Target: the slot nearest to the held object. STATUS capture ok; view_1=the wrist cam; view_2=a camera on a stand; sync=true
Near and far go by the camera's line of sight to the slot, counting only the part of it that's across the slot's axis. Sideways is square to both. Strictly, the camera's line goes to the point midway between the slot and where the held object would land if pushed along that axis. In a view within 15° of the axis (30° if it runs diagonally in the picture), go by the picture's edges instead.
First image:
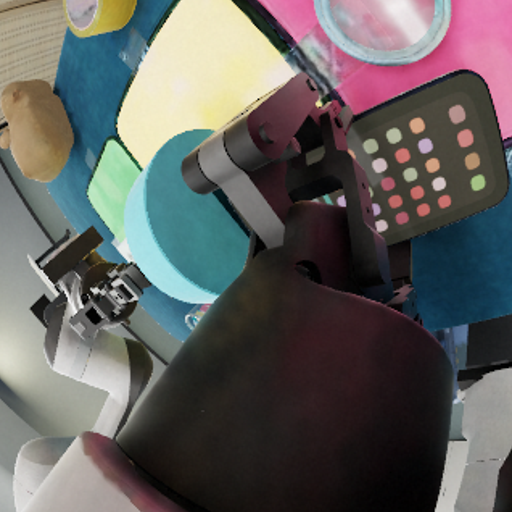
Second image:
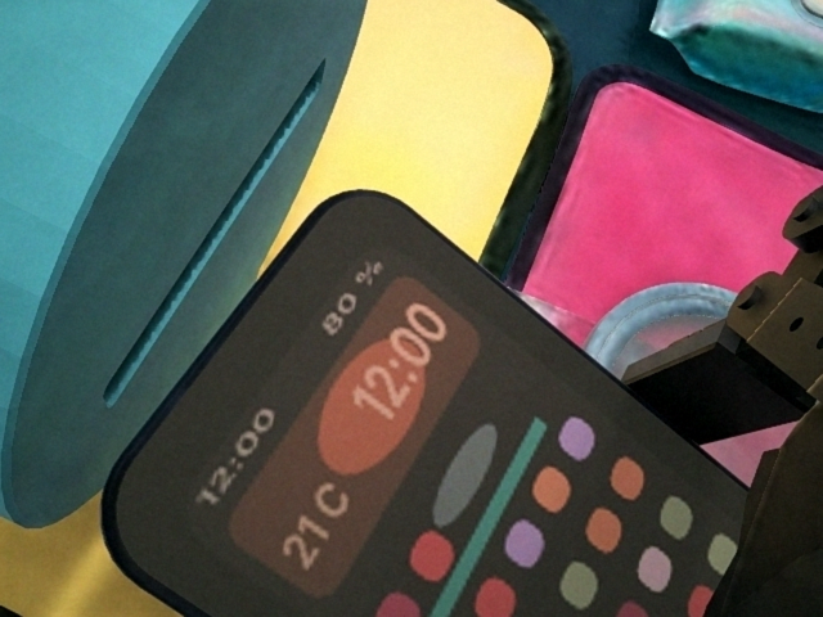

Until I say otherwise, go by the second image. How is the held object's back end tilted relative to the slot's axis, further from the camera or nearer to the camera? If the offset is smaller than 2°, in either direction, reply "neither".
further
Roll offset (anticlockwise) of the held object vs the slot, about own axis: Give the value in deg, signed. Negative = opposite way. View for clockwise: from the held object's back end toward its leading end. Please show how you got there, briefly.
Across its leading end, its midline runs from (94, 487) to (323, 195)
Matched to the slot, that would run from (94, 487) to (322, 196)
So it's rolled about 1° anticlockwise
Answer: 1
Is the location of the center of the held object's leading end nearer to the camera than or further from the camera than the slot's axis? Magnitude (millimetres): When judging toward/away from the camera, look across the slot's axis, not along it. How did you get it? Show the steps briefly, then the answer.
The second image: leading end at (220, 326), slot at (227, 217)
The first image: leading end at (254, 234), slot at (230, 206)
Let g be the gap along the axis, d the offset away from the second image's camera, and s the offset downward in the second image
s ≈ 18.8 mm
In the second image it looks 7.5 mm out along the axis: 0.98 g + 0.22 d - 0.01 s = 7.5
In the first image it looks 25.5 mm across the axis (down is positive): -0.54 d + 0.84 s = 25.5
Solving: g = 11.9 mm, d = -18.0 mm
Answer: nearer, 18.0 mm
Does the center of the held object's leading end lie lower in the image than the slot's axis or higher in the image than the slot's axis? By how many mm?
lower, 18.8 mm
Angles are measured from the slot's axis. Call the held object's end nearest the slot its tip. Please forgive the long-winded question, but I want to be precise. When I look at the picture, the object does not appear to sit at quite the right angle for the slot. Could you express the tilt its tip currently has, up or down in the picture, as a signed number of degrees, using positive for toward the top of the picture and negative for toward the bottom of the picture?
+10°
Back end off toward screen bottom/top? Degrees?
Toward screen bottom, 10°
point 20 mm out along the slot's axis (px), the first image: (247, 196)
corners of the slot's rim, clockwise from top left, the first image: (189, 164), (199, 157), (269, 245), (262, 254)
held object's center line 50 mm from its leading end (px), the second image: (437, 486)
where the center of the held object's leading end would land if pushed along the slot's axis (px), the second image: (159, 295)
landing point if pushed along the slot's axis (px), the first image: (244, 239)
